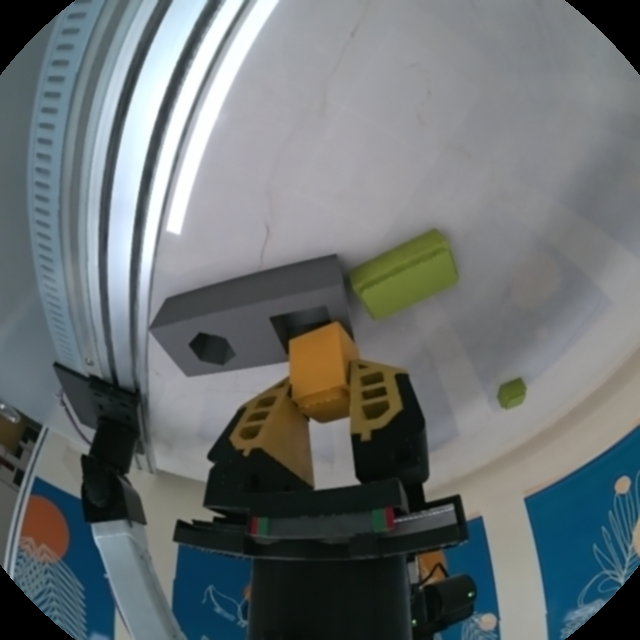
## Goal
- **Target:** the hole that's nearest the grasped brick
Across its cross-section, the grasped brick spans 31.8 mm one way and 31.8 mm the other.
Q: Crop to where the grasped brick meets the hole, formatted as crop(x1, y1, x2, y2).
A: crop(230, 300, 410, 480)
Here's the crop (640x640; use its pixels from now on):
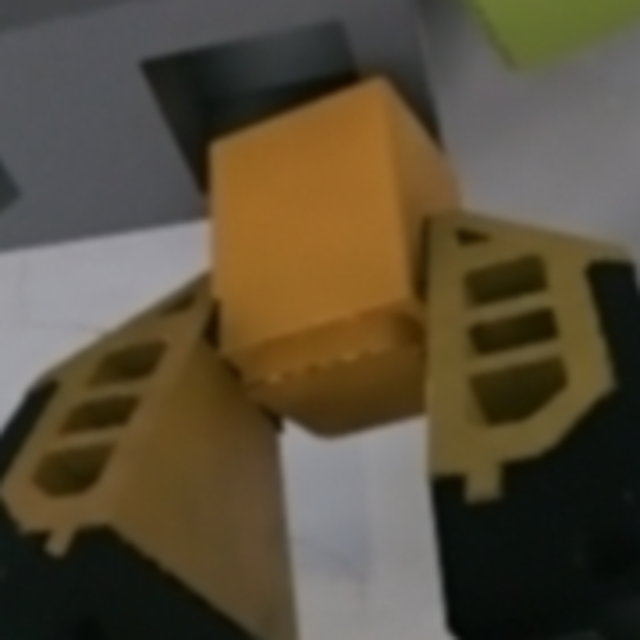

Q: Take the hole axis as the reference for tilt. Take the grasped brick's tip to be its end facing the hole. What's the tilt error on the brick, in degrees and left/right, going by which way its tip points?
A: 1.7° left

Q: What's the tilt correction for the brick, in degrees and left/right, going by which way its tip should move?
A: 1.7° right

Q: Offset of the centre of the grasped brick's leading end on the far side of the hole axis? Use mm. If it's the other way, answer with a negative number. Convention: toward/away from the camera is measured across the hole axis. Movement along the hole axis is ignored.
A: 7

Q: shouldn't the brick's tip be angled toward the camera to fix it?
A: no

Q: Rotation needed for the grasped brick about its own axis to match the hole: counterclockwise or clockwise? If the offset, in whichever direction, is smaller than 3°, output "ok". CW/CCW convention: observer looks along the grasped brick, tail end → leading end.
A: Clockwise
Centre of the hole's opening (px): [265, 114]
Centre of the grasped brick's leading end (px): [338, 160]
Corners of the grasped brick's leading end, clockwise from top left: [208, 143], [382, 74], [459, 175], [301, 231]
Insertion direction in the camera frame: [-0.03, -0.66, 0.75]
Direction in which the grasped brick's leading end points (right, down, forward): [-0.07, -0.74, 0.67]
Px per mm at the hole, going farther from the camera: 4.3
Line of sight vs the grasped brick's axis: 53.3°
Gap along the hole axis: 4 mm
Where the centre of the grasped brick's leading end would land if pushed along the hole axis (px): [337, 142]
